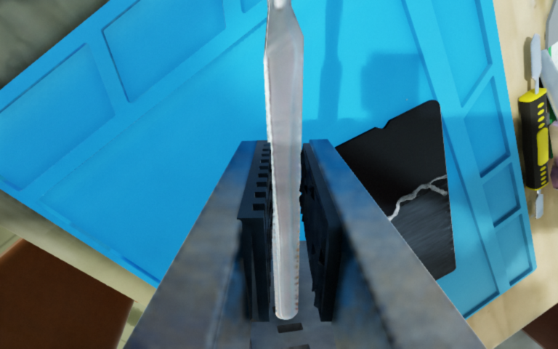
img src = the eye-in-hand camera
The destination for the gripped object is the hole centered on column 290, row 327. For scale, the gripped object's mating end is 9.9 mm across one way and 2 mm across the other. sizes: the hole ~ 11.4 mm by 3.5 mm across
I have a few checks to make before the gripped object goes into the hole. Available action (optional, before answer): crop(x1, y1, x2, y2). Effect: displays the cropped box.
crop(230, 249, 330, 349)
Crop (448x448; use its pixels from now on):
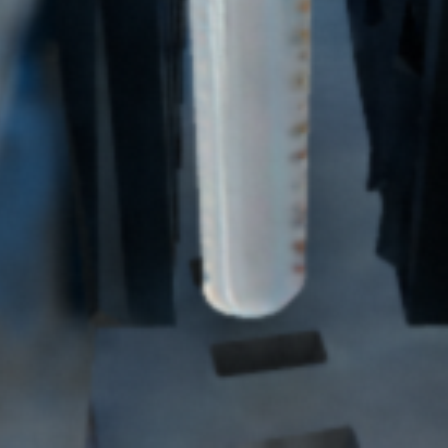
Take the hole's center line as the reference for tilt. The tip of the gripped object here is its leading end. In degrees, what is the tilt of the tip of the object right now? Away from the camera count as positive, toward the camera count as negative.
+8°
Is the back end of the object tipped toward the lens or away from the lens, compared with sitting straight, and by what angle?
Toward the lens, 8°
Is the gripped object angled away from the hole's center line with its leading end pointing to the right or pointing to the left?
right
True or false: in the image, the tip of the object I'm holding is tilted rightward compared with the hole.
True
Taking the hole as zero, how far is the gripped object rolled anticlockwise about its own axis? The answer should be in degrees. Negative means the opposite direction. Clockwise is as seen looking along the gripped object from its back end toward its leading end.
-11
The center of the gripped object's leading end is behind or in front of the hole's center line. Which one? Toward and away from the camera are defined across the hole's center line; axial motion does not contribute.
behind
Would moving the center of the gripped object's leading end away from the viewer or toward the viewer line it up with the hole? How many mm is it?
3 mm toward
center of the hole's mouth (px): (269, 353)
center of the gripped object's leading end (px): (250, 309)
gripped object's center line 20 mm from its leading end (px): (248, 171)
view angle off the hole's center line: 38°
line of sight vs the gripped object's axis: 33°
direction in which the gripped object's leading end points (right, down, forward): [0.02, 0.90, 0.44]
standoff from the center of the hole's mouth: 2 mm
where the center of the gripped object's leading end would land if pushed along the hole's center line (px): (248, 321)
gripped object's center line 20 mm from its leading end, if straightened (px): (281, 155)
